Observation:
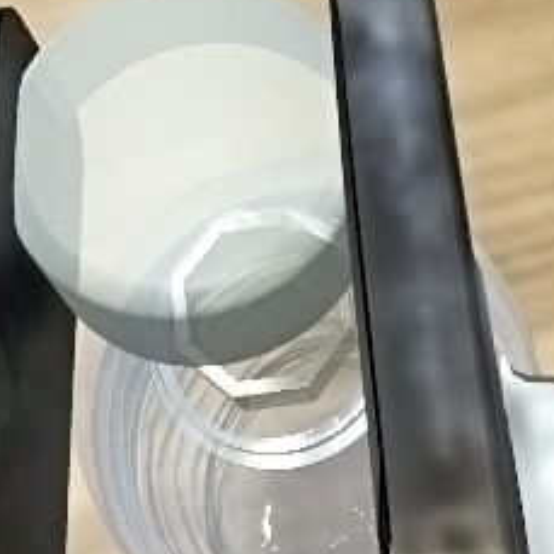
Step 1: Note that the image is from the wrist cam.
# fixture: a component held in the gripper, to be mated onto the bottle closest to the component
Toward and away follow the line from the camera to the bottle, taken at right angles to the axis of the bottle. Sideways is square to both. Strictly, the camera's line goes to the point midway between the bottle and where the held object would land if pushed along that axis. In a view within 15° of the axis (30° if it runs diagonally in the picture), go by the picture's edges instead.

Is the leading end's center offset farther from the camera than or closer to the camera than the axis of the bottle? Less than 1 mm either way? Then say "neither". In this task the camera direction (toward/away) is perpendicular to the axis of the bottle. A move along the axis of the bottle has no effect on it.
closer
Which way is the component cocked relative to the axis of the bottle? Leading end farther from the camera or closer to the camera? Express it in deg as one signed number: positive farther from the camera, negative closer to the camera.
-4
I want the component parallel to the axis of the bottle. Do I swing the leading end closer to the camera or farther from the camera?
farther
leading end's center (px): [205, 192]
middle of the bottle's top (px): [259, 301]
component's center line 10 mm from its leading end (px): [180, 131]
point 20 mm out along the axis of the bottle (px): [231, 244]
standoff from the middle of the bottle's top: 49 mm
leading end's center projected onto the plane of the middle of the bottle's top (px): [284, 350]
